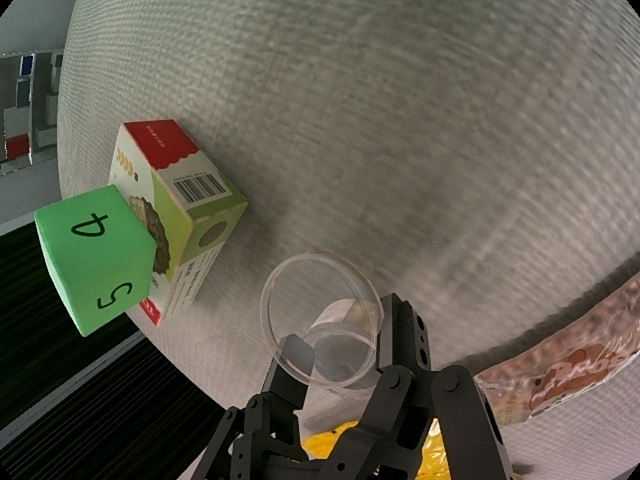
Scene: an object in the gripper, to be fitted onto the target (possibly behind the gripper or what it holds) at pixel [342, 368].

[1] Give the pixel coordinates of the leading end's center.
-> (319, 321)
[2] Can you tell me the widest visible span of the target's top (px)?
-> 103 px
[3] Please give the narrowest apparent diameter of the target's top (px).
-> 63 px
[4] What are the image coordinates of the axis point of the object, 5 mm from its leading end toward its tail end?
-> (312, 323)
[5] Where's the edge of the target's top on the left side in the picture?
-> (297, 343)
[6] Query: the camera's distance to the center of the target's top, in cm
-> 15.9 cm
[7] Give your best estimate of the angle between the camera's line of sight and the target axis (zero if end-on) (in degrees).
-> 52.2 degrees
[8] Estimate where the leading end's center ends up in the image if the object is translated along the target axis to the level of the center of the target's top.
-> (329, 306)
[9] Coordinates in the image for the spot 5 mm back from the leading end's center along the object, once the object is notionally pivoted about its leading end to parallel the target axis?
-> (314, 327)
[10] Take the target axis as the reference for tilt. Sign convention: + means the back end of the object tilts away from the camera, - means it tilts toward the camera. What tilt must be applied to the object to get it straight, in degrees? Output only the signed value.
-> +15.9
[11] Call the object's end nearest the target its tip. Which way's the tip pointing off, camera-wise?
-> Away from the camera.
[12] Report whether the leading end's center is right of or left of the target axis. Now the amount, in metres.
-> left, 0.0224 m
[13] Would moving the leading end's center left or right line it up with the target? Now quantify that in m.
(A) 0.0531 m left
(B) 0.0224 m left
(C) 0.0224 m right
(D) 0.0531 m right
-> C
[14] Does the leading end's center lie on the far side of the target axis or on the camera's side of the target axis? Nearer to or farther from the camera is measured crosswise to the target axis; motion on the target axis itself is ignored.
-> camera's side
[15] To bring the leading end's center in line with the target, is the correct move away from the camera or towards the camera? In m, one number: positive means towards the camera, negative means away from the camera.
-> -0.0377
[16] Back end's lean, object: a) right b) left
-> b
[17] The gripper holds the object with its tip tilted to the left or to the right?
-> The tip is tilted to the right.
